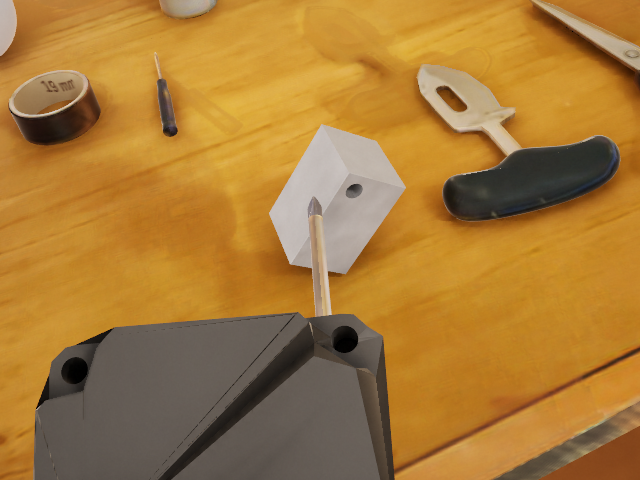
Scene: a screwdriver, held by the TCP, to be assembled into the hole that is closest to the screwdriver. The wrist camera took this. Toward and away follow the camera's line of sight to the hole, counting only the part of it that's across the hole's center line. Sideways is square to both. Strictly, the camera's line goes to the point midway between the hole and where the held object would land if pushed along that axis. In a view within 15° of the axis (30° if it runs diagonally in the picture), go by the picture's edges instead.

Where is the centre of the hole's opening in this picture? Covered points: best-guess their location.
(354, 191)
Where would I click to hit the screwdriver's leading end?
(313, 196)
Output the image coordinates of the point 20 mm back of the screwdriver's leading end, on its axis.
(317, 243)
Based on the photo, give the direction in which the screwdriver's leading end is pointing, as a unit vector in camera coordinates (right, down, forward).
[-0.07, -0.80, 0.59]
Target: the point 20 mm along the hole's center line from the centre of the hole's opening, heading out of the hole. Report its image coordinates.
(374, 227)
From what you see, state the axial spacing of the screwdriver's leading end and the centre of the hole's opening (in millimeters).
3
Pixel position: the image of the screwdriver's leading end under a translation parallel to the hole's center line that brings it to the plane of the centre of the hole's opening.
(310, 190)
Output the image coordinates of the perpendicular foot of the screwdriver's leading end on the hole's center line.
(357, 196)
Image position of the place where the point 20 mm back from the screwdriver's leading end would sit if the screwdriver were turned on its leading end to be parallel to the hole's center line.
(332, 234)
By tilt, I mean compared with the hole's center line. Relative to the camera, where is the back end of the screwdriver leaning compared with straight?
Away from the camera
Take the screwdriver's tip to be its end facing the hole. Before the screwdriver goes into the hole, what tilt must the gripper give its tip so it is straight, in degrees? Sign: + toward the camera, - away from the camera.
-4°
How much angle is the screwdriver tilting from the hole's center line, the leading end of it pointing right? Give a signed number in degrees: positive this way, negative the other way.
16
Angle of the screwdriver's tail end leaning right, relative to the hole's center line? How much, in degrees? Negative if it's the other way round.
-16
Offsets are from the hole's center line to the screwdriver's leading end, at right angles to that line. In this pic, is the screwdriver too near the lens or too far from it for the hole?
Too near
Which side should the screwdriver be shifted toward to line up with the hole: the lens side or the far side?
the far side
